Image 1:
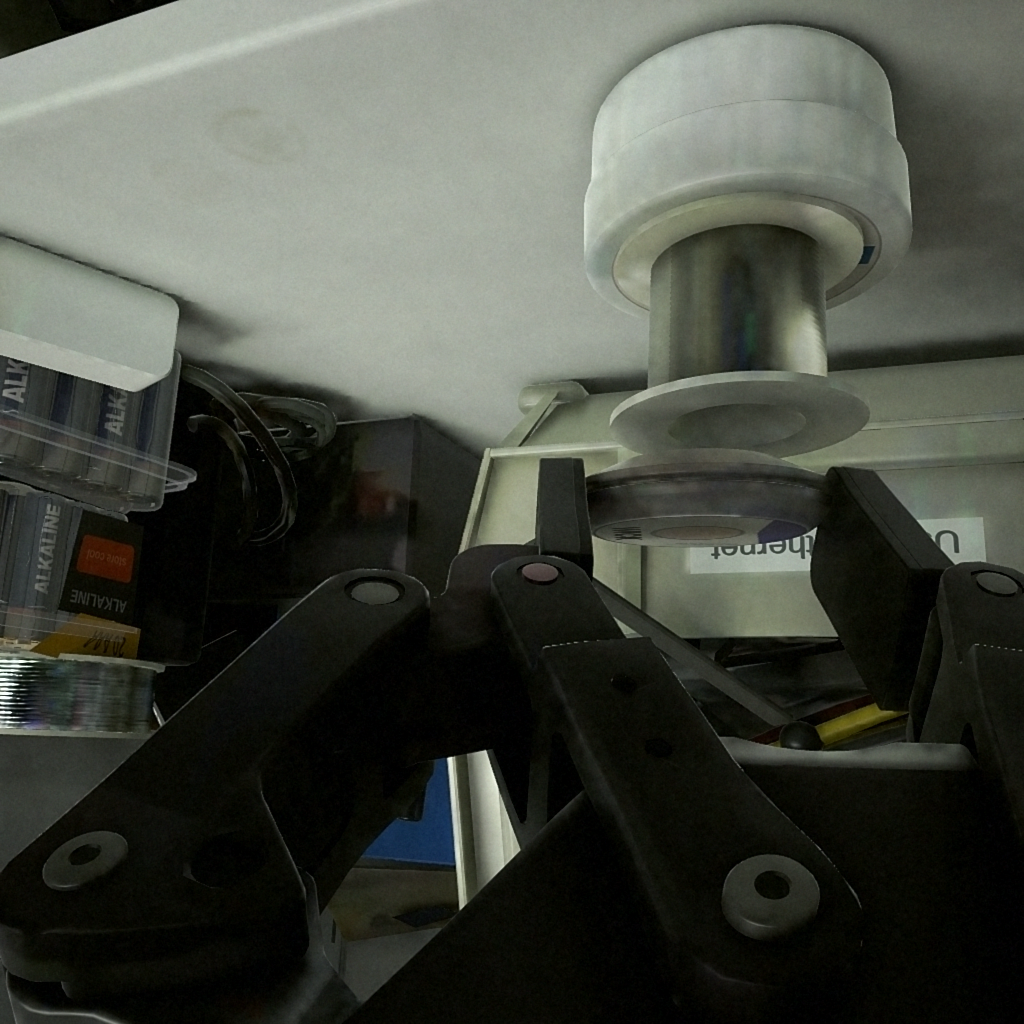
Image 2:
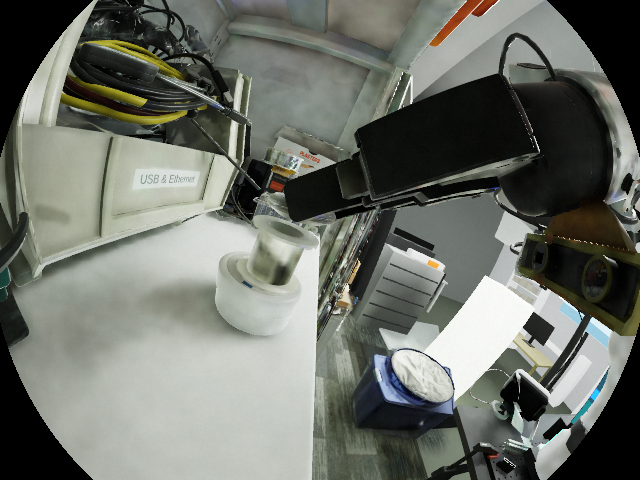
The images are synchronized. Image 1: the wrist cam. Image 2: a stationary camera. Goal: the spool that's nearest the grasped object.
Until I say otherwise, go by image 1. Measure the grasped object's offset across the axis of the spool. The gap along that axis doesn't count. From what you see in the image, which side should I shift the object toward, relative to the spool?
The right

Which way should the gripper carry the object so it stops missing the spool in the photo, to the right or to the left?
It should carry it to the right.

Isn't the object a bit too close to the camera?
Yes

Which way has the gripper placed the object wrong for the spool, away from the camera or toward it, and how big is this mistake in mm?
Toward the camera, 3.3 mm.

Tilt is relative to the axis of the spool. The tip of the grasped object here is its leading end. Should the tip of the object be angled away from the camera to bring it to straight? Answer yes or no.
yes

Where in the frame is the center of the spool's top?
[736, 427]

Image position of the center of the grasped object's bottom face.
[698, 466]

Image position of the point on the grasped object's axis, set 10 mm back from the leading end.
[699, 525]

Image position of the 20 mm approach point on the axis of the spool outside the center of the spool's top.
[737, 542]

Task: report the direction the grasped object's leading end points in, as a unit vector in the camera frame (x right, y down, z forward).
[0.02, -0.99, 0.17]

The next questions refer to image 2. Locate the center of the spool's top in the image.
[286, 228]

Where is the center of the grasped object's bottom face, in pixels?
[298, 218]

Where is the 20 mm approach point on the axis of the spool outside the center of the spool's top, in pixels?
[298, 197]

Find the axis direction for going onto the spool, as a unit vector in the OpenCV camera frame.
[-0.38, 0.90, 0.23]

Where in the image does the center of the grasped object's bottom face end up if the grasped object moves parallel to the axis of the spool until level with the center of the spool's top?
[294, 229]

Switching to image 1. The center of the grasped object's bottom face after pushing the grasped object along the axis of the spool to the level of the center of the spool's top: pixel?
[698, 422]
